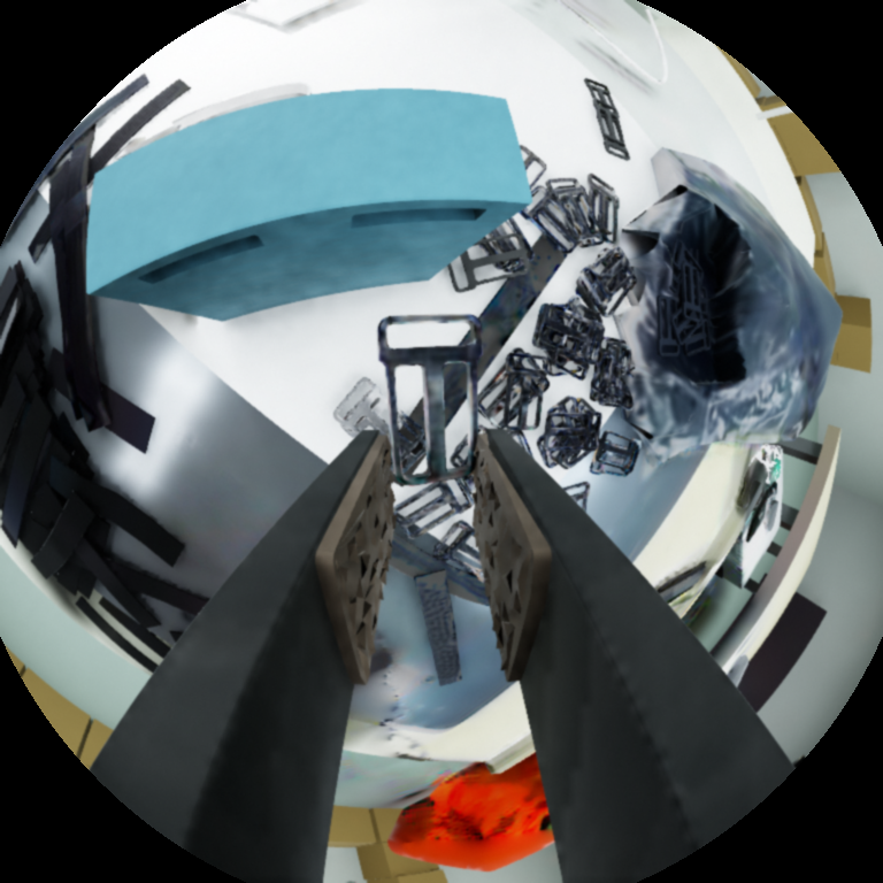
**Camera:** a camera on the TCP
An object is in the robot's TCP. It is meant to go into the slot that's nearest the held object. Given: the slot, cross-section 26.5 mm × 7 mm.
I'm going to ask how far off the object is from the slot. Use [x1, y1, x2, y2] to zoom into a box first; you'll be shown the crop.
[160, 130, 590, 560]
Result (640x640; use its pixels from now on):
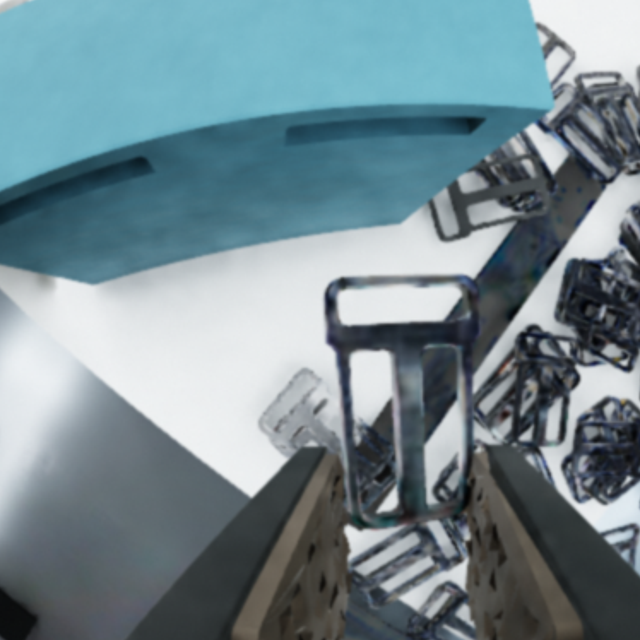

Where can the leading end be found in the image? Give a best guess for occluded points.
[402, 275]

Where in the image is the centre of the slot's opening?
[386, 127]

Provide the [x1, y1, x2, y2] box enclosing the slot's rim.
[284, 117, 489, 146]

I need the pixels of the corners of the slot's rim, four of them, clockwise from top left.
[285, 126], [489, 117], [469, 134], [284, 146]

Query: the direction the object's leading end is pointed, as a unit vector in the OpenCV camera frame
[-0.04, -0.95, -0.29]

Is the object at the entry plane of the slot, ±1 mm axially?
no

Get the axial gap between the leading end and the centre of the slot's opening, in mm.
20.5

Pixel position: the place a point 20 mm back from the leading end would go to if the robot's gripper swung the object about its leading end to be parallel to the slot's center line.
[423, 416]

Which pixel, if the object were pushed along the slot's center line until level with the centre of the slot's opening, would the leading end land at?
[381, 136]

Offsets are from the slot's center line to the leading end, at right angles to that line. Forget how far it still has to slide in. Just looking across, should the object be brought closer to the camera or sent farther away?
closer

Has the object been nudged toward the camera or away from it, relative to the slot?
Away from it

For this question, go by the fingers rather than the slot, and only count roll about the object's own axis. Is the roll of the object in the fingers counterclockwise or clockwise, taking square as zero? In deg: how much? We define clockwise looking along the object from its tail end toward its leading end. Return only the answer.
17° clockwise

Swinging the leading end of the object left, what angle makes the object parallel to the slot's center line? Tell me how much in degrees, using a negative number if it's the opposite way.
6

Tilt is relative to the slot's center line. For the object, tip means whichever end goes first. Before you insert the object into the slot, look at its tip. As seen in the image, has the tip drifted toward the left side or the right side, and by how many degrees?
The right side, 6 degrees

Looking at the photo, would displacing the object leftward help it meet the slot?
No
